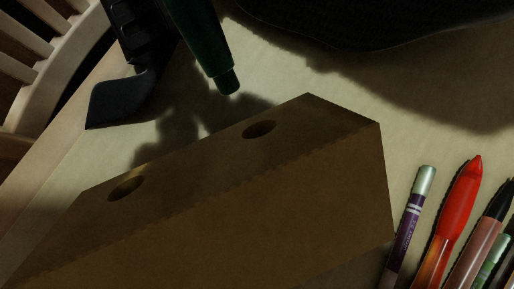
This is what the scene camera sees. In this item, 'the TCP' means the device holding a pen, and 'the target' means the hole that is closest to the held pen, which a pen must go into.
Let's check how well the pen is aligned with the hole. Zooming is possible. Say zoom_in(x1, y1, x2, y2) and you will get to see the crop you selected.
zoom_in(100, 0, 320, 220)
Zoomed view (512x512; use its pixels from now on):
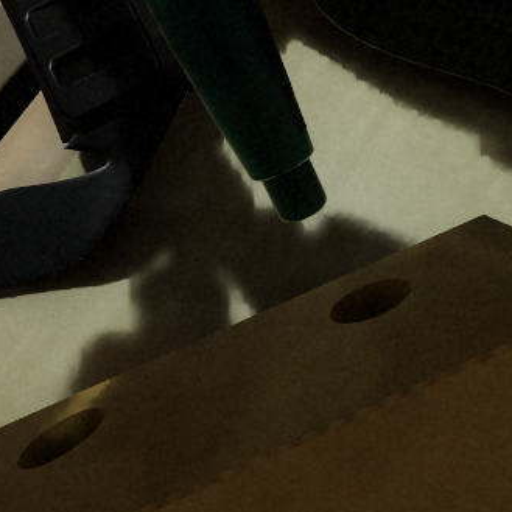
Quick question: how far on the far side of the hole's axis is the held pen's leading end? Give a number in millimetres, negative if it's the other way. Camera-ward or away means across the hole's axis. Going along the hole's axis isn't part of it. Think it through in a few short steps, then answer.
Leading end at (306, 213), hole at (369, 300)
Gap along the axis ≈ 14.2 mm
Pushed straight in, it lands at (340, 292)
Its miss has a component of 18.3 px away from the camera
Scale that way ≈ 2.27 px/mm
Offset = 18.3 / 2.27 = 8.1 mm
Answer: 8.1
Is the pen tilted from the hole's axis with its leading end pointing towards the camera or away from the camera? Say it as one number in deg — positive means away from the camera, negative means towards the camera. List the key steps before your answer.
If it were straight, the pen would be seen about 79° from end-on
It's seen about 77° from end-on
Its back end leans 79 - 77 = 2° towards the camera, so its leading end points away from the camera
Answer: 2
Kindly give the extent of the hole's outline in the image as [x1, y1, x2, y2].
[329, 278, 411, 323]
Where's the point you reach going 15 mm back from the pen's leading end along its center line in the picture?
(260, 118)
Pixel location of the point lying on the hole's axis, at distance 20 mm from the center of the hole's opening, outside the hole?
(319, 174)
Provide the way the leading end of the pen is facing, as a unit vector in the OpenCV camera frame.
[0.39, 0.80, 0.46]
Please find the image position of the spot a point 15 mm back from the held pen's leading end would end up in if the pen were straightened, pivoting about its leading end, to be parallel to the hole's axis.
(265, 116)
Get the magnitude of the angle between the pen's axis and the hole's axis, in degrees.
3
